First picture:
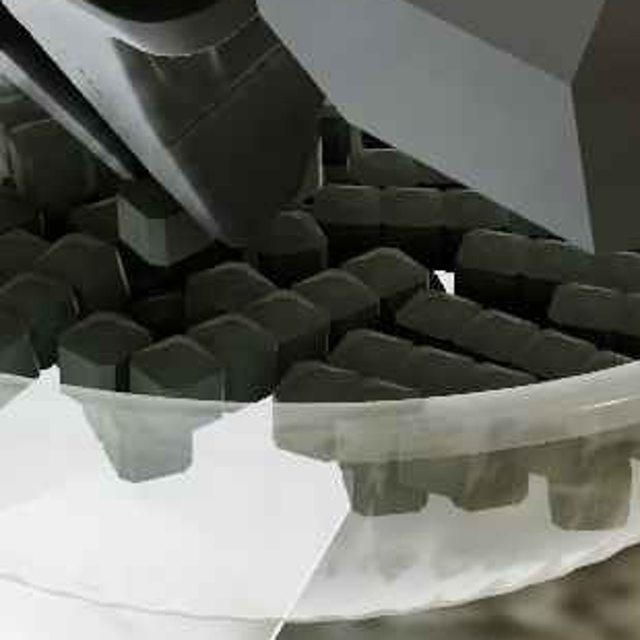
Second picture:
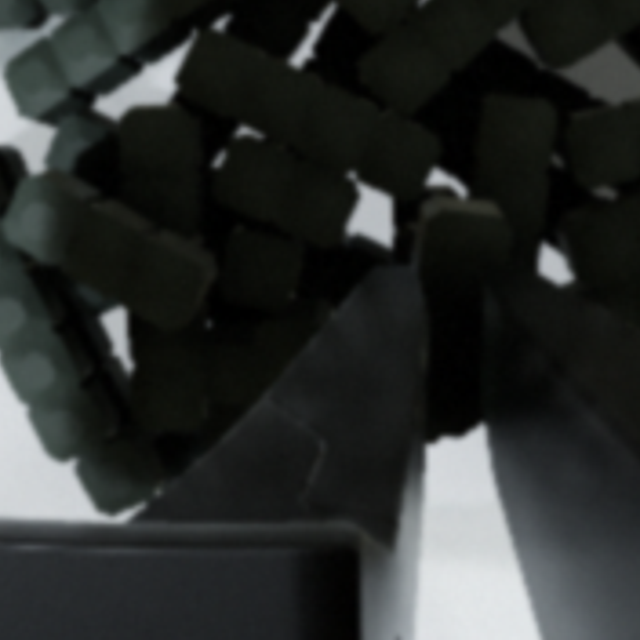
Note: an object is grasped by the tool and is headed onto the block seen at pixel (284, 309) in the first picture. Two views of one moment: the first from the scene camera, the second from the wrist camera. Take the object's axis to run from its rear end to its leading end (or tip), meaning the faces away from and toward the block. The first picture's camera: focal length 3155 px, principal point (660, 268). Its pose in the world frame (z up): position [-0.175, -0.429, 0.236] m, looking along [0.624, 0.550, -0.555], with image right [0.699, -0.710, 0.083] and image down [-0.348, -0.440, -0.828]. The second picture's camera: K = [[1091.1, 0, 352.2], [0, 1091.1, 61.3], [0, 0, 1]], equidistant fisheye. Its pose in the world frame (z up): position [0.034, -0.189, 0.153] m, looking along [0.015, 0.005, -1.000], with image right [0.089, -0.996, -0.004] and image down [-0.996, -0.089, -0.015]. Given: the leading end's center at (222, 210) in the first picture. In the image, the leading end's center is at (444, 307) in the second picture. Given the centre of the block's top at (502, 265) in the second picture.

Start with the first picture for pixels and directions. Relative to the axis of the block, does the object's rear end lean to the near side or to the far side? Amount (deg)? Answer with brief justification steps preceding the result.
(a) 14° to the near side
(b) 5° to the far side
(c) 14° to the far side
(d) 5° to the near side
If it were straight, the object would be seen about 57° from end-on
It's seen about 52° from end-on
Its rear end leans 57 - 52 = 5° to the near side, so its leading end points to the far side
Answer: d
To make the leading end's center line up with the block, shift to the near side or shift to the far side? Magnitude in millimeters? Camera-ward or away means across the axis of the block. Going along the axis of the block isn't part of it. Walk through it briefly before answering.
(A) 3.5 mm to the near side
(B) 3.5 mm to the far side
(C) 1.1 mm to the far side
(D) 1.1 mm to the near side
The first picture: leading end at (222, 210), block at (284, 309)
The second picture: leading end at (444, 307), block at (502, 265)
Let g be the gap along the axis, d the offset away from the first picture's camera, and s the offset to the right in the first picture
s ≈ -6.9 mm
In the first picture it looks 10.9 mm out along the axis: 0.82 g + 0.57 d + 0.01 s = 10.9
In the second picture it looks -0.2 mm out along the axis: 0.22 g - 0.97 d - 0.12 s = -0.2
Solving: g = 10.9 mm, d = 3.5 mm
Answer: A
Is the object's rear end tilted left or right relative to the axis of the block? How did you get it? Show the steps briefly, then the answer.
Leading end at (222, 210)
10 mm back along its center line: (218, 138)
If it were straight, that would be at (223, 133)
The difference has a component of 4.8 px left
At about 9.28 px/mm, that's 4.8 / 9.28 = 0.5 mm
Its rear end leans asin(0.5 / 10) = 3° that way, so its leading end points right
Answer: Left
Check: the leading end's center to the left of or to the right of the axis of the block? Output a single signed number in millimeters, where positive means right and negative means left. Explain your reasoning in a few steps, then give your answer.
Leading end at (222, 210), block at (284, 309)
Gap along the axis ≈ 10.9 mm
Pushed straight on, it lands at (222, 290)
Its miss has a component of 62.1 px left
Scale that way ≈ 8.98 px/mm
Offset = 62.1 / 8.98 = 6.9 mm
Answer: -6.9
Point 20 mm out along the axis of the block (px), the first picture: (287, 157)
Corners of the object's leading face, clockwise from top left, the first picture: (113, 232), (284, 152), (329, 188), (157, 270)
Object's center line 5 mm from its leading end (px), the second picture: (450, 323)
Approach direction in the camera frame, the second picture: [0.00, 0.02, 1.00]
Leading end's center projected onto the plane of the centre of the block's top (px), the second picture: (437, 287)
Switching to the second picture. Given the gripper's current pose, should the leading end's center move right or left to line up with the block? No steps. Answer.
Right
